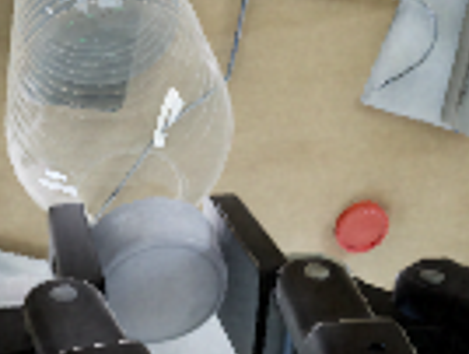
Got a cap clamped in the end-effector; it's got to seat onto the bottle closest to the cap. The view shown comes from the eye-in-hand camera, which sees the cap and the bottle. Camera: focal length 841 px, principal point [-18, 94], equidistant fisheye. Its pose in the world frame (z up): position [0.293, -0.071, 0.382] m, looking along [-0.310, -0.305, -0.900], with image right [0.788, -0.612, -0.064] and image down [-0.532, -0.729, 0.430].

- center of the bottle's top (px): [131, 201]
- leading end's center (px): [148, 256]
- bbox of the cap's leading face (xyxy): [77, 197, 217, 310]
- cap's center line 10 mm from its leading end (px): [157, 288]
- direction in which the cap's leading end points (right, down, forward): [-0.01, -0.45, 0.89]
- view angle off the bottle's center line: 33°
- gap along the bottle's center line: 3.17 cm
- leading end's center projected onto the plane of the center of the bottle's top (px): [133, 174]
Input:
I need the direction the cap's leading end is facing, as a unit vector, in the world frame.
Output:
[-0.05, 0.06, -1.00]
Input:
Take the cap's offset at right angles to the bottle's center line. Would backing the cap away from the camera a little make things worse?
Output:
No
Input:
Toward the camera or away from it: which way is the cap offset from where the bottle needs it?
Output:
Toward
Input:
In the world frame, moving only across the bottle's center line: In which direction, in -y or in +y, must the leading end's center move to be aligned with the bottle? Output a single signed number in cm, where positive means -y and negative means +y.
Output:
+0.58
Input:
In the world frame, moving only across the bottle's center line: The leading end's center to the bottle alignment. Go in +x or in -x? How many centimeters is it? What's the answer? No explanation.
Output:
-x, 0.45 cm
